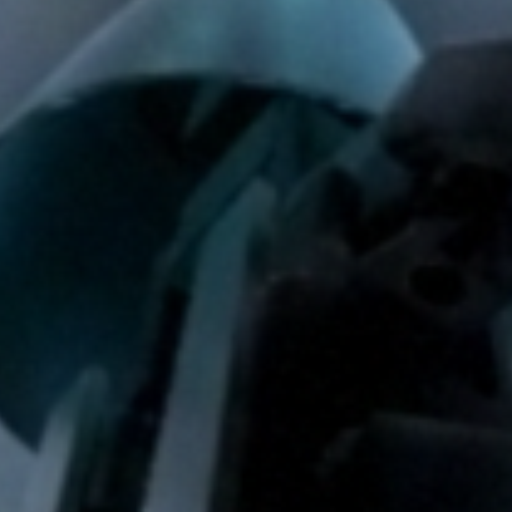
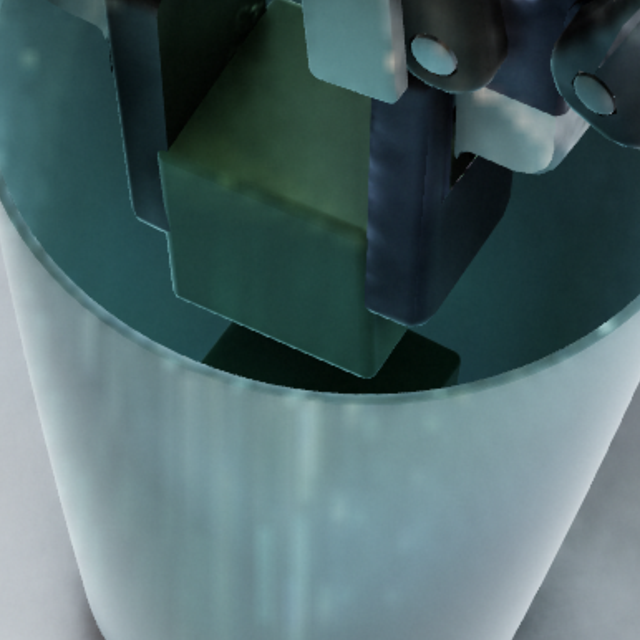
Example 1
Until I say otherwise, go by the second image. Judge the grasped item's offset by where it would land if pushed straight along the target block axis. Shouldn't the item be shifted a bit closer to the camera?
Yes
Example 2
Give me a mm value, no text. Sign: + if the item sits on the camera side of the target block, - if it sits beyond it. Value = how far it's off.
-3.4
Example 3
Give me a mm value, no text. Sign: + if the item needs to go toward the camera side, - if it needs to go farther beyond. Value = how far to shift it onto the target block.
3.4
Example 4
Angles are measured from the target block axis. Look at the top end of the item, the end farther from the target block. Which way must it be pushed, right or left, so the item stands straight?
Right
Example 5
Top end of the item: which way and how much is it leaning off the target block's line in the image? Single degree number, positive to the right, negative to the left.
-6°
